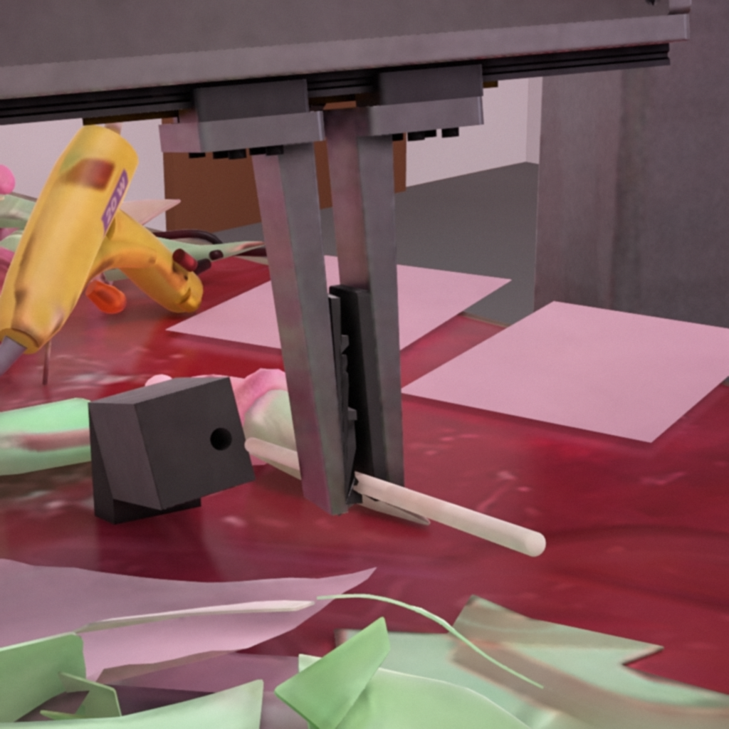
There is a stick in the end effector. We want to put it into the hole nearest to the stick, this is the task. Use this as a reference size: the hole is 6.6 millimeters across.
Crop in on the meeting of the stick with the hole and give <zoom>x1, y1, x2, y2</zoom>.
<zoom>190, 370, 310, 490</zoom>
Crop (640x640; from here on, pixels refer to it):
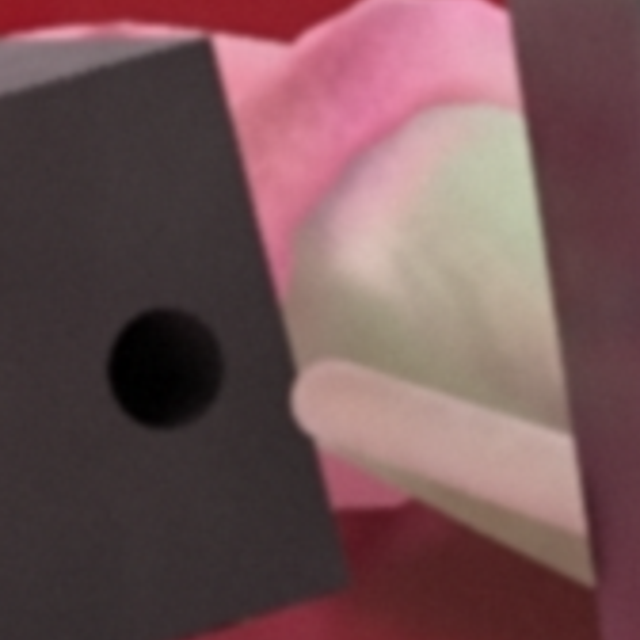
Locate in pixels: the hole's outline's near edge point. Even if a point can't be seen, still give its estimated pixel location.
[107, 363]
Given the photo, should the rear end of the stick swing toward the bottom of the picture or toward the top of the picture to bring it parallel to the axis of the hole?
up
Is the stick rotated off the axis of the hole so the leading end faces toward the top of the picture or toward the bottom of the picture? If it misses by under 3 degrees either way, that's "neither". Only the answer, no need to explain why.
up
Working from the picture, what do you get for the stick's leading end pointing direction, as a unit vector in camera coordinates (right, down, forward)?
[-0.35, -0.05, 0.94]
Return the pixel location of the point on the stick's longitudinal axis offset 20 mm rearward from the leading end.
[439, 437]
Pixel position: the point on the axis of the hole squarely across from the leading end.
[298, 380]
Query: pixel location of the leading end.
[328, 398]
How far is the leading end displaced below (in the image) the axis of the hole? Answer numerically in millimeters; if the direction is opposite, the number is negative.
0.8
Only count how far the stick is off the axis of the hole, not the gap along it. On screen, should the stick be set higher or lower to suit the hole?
higher
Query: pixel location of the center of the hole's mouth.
[165, 368]
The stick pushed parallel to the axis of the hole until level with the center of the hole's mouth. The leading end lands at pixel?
[195, 386]
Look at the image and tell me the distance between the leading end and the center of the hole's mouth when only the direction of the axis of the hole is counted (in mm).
20.2
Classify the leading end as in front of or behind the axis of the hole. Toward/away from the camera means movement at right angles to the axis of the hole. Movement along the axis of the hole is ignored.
behind
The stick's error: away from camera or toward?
Away from the camera.
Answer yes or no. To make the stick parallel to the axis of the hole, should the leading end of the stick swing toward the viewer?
yes
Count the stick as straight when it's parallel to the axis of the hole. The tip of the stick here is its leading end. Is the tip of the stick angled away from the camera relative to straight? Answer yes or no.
yes
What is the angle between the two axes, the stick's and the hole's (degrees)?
6
